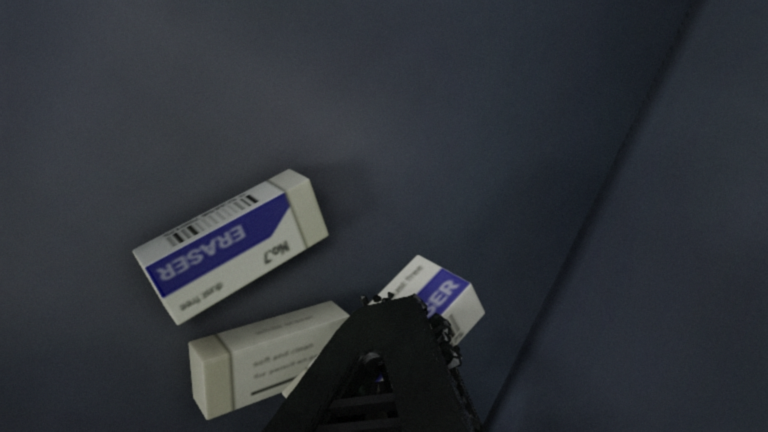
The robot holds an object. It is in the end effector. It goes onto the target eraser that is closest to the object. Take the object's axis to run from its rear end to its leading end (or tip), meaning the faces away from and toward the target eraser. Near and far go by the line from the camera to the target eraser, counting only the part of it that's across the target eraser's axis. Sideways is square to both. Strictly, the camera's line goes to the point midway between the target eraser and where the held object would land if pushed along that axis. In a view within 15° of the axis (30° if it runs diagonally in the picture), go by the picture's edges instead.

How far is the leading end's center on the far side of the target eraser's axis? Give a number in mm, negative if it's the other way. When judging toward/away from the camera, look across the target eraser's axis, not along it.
20.7

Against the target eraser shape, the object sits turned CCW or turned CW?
CCW

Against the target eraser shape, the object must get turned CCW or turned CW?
CW

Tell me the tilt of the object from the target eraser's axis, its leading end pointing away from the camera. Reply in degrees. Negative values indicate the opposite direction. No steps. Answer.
-1.3

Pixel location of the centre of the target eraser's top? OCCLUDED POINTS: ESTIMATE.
(246, 250)

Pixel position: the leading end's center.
(362, 332)

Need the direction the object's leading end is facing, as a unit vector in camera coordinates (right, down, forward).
[-0.61, -0.30, 0.74]

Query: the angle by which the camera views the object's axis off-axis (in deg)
47.0

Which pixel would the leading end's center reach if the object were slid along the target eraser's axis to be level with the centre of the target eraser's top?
(307, 286)
